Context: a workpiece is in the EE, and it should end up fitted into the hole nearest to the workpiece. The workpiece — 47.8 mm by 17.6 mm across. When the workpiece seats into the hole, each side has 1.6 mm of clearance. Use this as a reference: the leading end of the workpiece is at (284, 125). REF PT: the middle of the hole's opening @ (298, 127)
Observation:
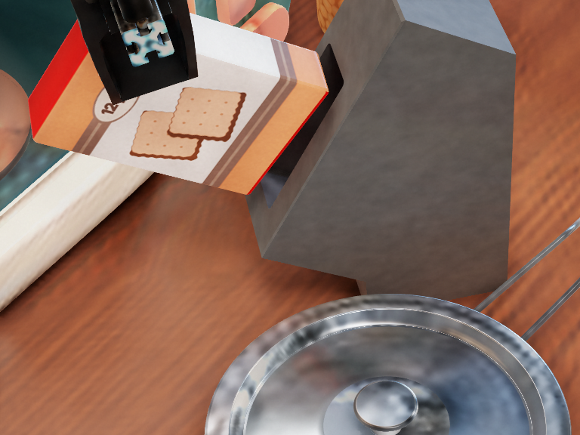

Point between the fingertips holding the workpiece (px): (147, 52)
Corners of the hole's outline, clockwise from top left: (329, 41), (344, 83), (268, 210), (256, 167)
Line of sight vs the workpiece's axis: 61°
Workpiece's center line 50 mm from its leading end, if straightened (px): (131, 84)
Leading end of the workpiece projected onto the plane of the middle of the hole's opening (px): (298, 129)
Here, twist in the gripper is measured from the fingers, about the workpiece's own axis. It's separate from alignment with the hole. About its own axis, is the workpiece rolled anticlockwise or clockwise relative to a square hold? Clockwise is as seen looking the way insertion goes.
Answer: Clockwise
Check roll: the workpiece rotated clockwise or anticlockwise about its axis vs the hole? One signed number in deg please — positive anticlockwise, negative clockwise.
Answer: -7
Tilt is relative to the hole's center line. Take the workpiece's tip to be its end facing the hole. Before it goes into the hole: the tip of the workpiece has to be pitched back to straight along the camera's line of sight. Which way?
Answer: Toward the lens
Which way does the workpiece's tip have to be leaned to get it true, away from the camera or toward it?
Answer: Toward
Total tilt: 5°
